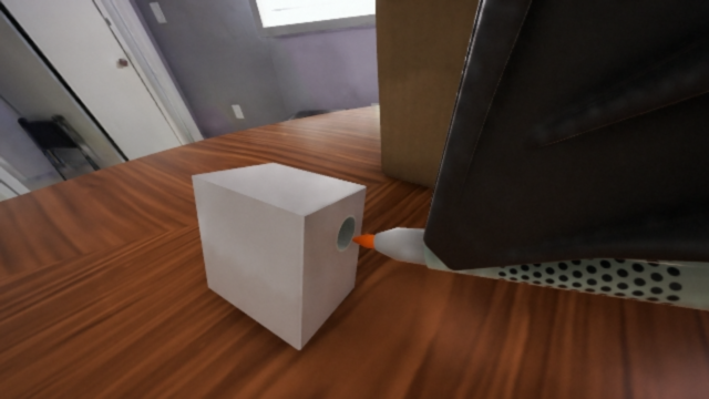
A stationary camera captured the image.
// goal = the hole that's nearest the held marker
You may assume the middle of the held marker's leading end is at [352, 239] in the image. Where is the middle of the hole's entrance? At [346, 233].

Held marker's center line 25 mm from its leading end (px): [425, 246]
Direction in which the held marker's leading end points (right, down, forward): [-0.88, 0.00, 0.48]
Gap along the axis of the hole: 2.4 mm
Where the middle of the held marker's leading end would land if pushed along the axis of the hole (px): [346, 237]
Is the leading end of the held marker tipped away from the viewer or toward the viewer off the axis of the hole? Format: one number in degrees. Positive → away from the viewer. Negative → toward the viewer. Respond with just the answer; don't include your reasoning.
7
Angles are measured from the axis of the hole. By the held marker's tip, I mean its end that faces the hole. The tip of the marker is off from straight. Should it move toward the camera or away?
toward
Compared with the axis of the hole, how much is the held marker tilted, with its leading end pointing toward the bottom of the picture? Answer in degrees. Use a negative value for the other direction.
13
